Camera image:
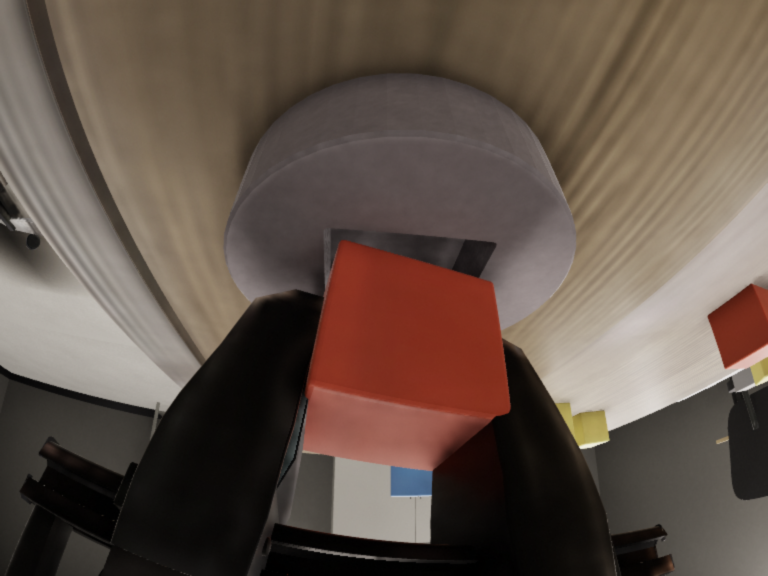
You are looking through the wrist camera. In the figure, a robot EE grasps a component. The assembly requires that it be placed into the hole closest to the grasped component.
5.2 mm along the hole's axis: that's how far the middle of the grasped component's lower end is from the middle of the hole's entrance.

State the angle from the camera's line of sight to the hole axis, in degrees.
57
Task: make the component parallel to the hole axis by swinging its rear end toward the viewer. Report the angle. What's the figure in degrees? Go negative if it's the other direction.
-10
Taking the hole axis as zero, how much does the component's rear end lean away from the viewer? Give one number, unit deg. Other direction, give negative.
-10
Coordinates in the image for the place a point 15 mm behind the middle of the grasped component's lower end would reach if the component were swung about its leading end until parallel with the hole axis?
(396, 378)
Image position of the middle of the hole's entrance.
(400, 282)
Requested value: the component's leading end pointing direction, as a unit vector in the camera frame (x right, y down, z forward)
[0.07, -0.73, 0.68]
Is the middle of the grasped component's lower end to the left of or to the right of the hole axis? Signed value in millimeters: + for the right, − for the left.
-1
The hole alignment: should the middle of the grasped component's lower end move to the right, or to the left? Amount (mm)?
1 mm right
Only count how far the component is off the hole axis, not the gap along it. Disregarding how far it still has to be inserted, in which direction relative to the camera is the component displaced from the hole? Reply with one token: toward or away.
away
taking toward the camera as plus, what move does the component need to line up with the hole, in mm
+1 mm
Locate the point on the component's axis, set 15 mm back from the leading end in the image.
(391, 372)
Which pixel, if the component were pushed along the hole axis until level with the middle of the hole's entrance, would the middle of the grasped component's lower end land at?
(395, 286)
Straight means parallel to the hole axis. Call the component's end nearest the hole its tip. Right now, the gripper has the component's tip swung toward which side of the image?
Right
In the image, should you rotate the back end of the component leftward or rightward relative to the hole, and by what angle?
Rightward, 3°
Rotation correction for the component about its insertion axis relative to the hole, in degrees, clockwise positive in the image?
-10
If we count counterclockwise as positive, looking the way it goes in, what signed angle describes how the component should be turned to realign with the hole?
10°
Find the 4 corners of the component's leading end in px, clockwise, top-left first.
(340, 236), (494, 280), (434, 358), (313, 330)
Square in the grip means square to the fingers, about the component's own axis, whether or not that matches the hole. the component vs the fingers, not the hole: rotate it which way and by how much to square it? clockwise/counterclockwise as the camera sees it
counterclockwise, 6°
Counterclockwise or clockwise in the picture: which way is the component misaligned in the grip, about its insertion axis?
clockwise
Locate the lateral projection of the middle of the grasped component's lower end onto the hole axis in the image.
(401, 304)
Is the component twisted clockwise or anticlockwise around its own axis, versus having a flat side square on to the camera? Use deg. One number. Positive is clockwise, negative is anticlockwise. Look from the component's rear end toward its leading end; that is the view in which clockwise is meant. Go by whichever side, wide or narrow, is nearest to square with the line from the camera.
16
